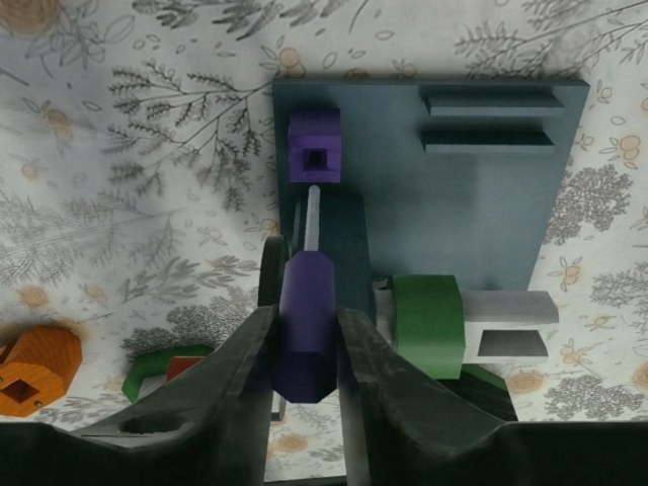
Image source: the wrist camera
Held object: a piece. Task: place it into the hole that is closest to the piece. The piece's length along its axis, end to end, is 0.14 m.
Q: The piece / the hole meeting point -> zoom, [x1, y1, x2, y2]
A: [260, 130, 380, 250]
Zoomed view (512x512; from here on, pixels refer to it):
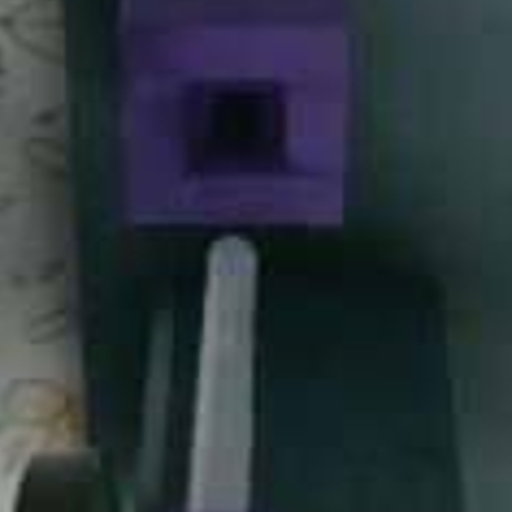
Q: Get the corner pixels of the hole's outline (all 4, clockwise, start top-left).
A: (185, 83), (283, 84), (282, 170), (187, 170)
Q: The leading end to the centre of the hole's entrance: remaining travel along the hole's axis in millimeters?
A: 14.4 mm
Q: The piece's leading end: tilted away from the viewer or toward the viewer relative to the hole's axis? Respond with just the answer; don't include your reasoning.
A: away
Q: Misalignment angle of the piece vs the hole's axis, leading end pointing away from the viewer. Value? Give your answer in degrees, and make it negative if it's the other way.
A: +11
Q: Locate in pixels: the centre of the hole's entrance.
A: (234, 127)
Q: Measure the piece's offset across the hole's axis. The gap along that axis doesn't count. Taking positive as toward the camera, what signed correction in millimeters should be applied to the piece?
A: +8.5 mm
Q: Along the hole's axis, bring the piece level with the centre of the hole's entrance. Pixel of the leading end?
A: (235, 192)
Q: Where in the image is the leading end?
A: (232, 253)
